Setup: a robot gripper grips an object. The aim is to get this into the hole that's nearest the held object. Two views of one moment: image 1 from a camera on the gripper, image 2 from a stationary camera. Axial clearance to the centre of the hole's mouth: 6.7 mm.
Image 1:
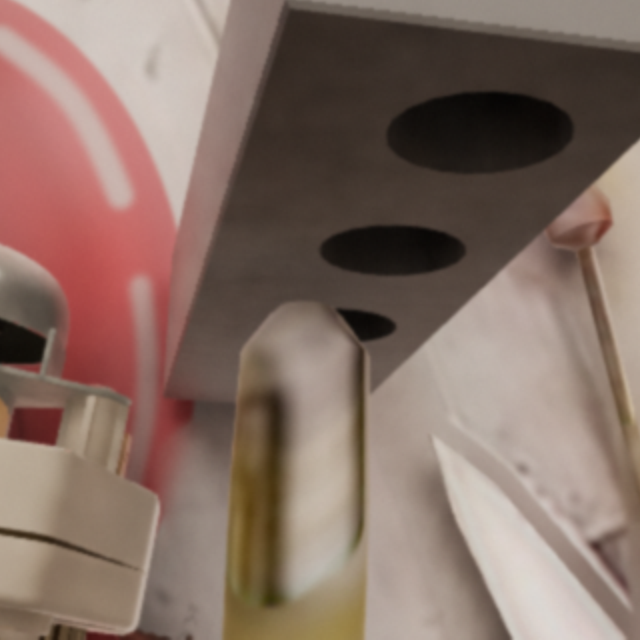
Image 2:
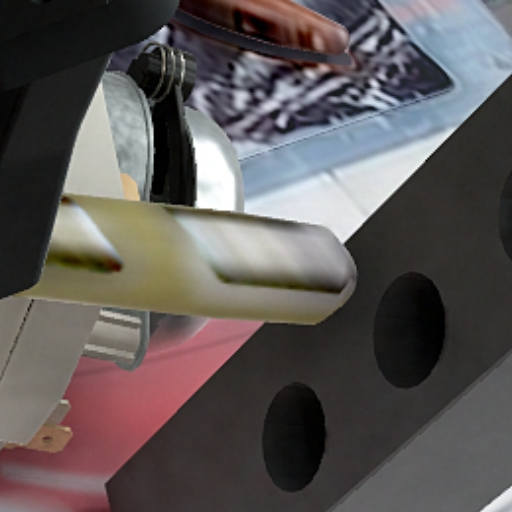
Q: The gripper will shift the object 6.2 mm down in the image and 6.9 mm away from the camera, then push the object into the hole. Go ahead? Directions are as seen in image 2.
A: Not yet. That move goes the wrong way. Shift the object 6.2 mm down in the image and 6.9 mm toward the camera. Then slide it straight in.
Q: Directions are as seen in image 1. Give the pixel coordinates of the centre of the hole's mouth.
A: x=392, y=251
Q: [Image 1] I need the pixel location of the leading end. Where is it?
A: x=306, y=308
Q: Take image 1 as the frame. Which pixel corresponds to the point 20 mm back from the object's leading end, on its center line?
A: x=299, y=494
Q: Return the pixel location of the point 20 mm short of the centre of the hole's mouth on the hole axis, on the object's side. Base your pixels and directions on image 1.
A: x=391, y=431
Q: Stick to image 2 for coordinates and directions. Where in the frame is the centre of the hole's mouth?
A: x=408, y=330
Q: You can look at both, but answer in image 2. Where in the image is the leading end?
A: x=345, y=278
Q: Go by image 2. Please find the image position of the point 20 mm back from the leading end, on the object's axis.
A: x=222, y=264
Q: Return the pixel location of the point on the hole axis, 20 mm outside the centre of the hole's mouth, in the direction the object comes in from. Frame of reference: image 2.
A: x=289, y=317
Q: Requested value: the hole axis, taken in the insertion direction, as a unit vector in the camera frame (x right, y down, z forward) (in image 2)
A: [0.83, 0.08, 0.56]
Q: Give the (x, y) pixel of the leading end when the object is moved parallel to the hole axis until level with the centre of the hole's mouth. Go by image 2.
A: x=383, y=282
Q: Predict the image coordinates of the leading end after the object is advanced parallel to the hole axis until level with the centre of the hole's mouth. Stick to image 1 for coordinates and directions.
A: x=308, y=250
